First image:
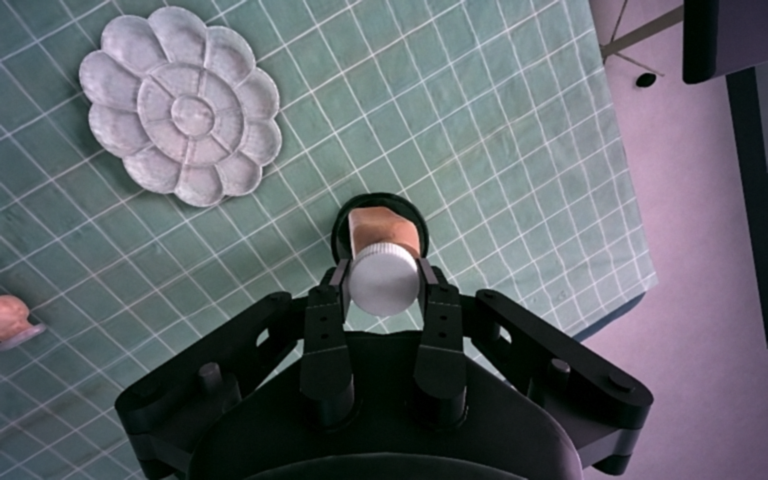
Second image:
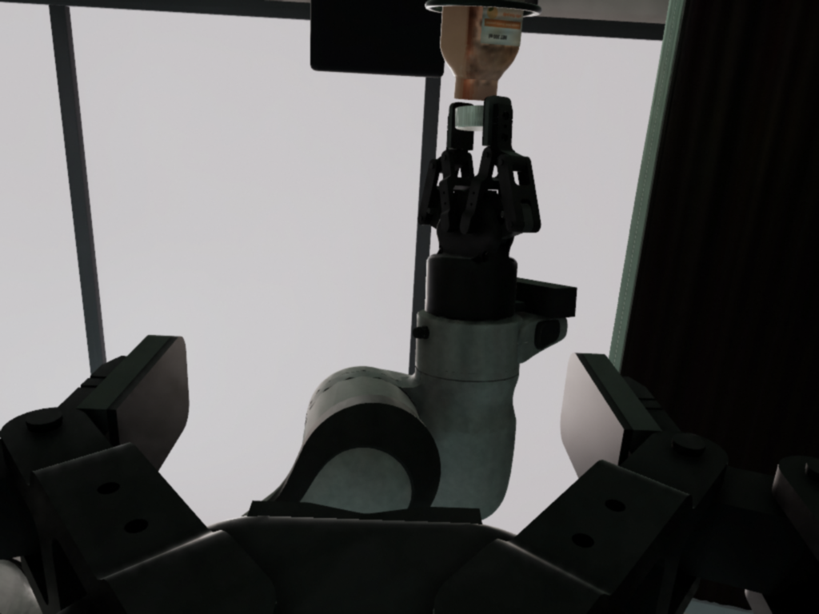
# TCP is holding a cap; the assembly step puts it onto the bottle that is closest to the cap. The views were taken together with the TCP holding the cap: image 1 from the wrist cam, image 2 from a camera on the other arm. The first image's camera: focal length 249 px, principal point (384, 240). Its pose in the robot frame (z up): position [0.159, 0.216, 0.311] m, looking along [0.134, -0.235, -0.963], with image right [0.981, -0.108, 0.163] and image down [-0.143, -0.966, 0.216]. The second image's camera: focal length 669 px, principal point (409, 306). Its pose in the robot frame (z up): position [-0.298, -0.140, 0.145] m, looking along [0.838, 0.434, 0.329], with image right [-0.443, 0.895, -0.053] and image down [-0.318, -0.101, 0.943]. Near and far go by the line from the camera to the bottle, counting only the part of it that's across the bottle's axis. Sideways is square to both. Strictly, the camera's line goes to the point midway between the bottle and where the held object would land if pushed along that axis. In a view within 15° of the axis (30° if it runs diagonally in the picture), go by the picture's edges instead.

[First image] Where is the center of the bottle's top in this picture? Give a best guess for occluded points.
(396, 269)
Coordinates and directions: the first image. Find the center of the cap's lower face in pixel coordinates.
(383, 274)
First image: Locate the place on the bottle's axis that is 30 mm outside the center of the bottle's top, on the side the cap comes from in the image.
(408, 287)
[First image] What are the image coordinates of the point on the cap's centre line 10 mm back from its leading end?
(383, 281)
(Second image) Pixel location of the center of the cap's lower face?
(481, 108)
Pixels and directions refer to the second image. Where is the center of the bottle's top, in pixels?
(474, 99)
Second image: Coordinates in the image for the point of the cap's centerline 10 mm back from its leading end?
(480, 121)
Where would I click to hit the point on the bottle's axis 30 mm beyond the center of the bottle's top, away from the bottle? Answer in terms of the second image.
(471, 137)
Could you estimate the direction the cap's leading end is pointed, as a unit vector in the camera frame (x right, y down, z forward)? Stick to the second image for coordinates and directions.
[0.02, -0.99, -0.16]
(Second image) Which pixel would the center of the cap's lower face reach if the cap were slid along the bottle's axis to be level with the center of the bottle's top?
(481, 100)
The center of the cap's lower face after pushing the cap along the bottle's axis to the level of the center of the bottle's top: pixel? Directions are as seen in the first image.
(382, 270)
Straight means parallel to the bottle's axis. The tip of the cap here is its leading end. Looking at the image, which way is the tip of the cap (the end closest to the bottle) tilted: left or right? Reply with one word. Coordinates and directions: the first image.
right
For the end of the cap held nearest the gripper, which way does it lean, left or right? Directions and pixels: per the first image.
left
